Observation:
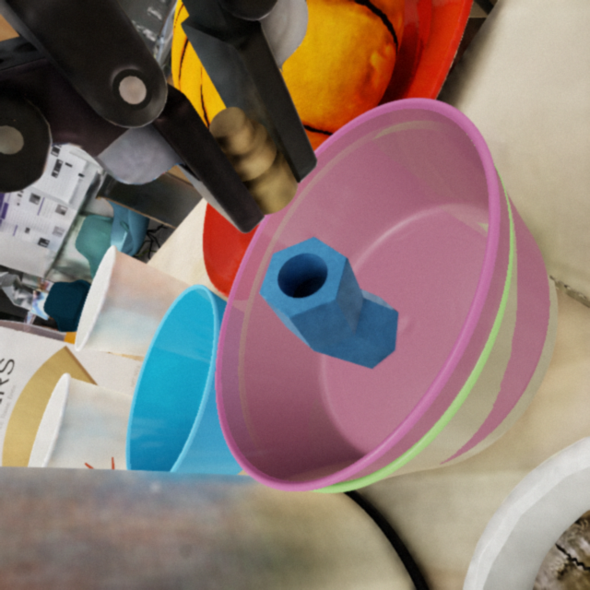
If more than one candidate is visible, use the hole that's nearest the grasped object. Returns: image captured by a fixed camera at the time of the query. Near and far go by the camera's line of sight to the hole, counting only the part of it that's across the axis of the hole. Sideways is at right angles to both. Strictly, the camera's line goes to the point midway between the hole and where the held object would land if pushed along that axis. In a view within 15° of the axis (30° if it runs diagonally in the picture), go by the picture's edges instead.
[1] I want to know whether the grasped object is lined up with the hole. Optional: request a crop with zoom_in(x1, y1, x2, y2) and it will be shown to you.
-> zoom_in(150, 60, 420, 330)
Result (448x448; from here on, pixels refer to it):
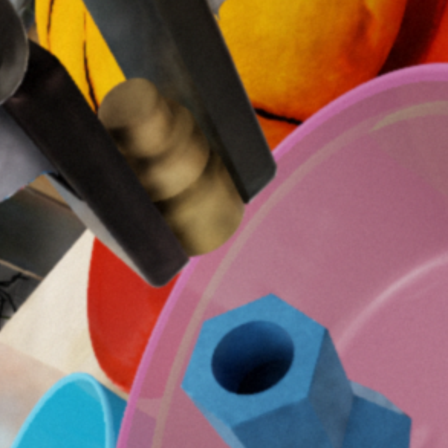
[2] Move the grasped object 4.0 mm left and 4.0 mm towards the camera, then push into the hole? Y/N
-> No. Tilt the grasped object's back end 3° right and 5° away from the camera, pivoting on its leading end. Then make that move, and guide it straight in.
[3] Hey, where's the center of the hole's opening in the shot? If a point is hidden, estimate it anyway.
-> [252, 356]
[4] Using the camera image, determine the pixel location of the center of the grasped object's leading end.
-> [199, 216]
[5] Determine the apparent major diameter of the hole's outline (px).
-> 87 px
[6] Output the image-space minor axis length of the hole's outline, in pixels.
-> 70 px
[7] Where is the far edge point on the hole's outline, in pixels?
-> [235, 327]
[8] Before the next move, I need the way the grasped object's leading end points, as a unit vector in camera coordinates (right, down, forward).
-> [0.33, 0.40, 0.86]
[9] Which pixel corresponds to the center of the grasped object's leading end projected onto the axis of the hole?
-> [185, 245]
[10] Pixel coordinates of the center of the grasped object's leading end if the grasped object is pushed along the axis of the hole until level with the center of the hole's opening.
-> [262, 331]
